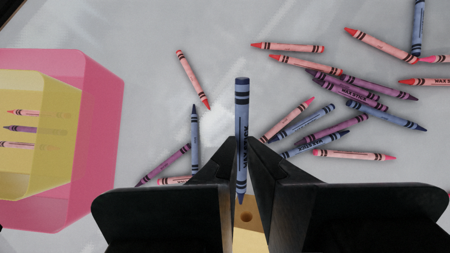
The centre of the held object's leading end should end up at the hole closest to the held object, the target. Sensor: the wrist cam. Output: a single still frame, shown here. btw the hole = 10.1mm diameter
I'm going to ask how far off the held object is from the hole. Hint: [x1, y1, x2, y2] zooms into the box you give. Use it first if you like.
[180, 150, 280, 250]
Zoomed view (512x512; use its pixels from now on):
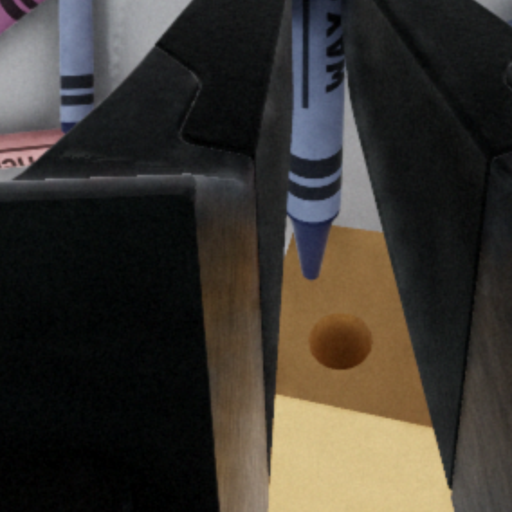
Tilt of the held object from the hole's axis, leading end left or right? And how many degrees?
7° left
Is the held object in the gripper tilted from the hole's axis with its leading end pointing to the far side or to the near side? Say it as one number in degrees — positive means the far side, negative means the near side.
0
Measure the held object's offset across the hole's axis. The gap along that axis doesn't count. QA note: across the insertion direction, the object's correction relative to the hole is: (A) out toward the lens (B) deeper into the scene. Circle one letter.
B
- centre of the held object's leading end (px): (310, 275)
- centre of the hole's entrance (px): (340, 340)
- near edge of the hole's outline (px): (345, 369)
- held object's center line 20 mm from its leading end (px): (312, 169)
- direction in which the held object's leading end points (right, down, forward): [0.03, 0.91, 0.40]
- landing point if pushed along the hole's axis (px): (325, 361)
